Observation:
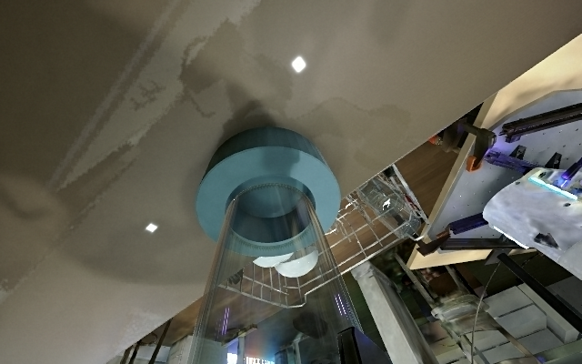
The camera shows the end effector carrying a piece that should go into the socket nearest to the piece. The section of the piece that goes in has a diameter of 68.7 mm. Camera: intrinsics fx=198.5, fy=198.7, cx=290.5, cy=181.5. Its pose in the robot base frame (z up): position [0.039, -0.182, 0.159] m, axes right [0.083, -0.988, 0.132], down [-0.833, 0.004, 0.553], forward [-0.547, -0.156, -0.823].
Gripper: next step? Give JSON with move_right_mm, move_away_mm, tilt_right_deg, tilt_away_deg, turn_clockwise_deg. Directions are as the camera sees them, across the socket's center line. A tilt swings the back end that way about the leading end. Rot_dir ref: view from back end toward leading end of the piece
{"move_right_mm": 0.7, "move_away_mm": 2.9, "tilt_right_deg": 0, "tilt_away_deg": 0, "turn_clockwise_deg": 0}

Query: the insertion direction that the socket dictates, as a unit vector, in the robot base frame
[0.00, 0.00, -1.00]

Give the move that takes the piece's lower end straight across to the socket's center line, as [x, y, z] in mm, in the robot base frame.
[-2.9, -1.0, 0.0]

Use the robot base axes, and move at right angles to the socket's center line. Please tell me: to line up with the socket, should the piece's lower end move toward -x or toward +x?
-x

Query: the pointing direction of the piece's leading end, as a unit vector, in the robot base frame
[0.00, 0.00, -1.00]

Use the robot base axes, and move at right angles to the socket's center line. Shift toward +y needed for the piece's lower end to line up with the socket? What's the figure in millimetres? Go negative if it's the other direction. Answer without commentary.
-1
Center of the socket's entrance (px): [271, 212]
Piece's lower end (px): [271, 218]
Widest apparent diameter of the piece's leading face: 88 px
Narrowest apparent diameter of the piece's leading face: 64 px
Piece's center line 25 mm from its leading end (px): [272, 245]
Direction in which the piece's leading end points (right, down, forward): [-0.13, -0.55, 0.83]
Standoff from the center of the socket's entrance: 9 mm
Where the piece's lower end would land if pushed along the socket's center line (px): [270, 210]
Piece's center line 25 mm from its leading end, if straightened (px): [273, 245]
